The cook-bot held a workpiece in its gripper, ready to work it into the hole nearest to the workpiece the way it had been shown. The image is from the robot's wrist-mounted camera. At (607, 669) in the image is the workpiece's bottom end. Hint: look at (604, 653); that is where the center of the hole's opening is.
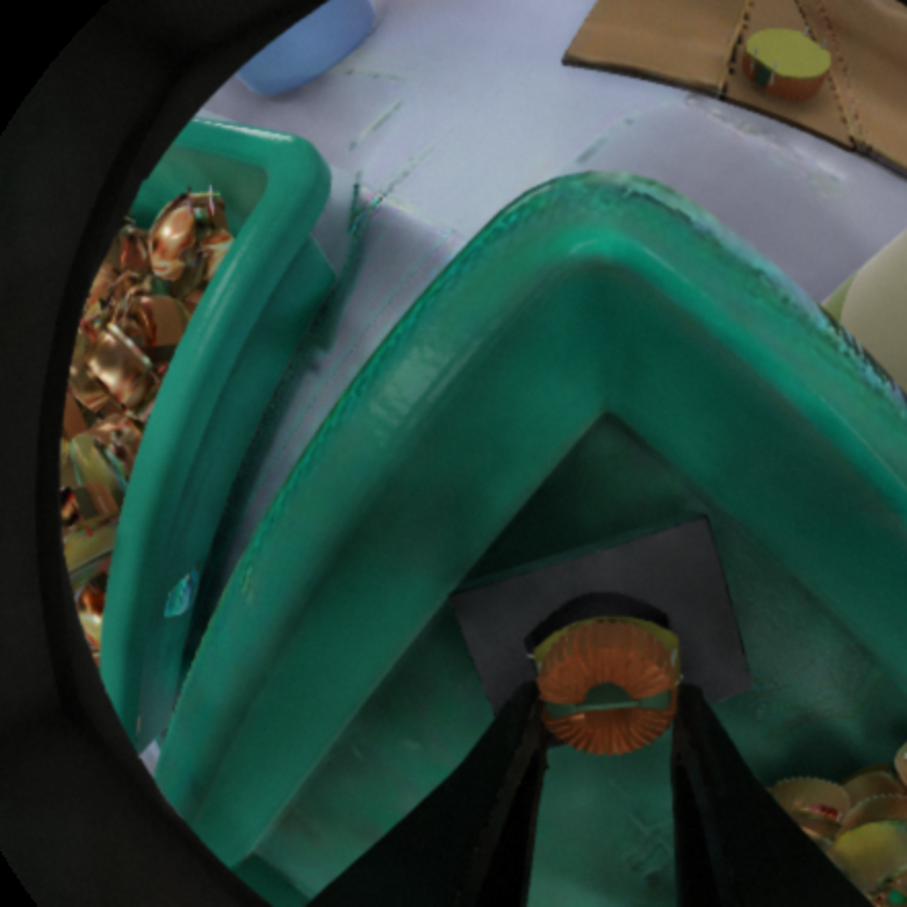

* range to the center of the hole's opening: 11.6 cm
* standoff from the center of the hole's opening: 4 mm
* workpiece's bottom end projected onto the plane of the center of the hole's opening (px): (607, 662)
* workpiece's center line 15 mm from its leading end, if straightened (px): (607, 697)
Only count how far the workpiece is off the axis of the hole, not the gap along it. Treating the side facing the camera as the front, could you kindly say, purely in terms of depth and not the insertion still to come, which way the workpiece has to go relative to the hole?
Toward the front
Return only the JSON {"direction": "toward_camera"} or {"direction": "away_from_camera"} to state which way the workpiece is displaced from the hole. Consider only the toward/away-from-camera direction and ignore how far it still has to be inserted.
{"direction": "away_from_camera"}
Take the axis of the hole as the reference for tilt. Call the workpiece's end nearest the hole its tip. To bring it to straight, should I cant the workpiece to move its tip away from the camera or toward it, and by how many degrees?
Tip away from the camera, 9°
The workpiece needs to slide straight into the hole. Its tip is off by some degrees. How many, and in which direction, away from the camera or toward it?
9 degrees, toward the camera.
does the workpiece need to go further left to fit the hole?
yes
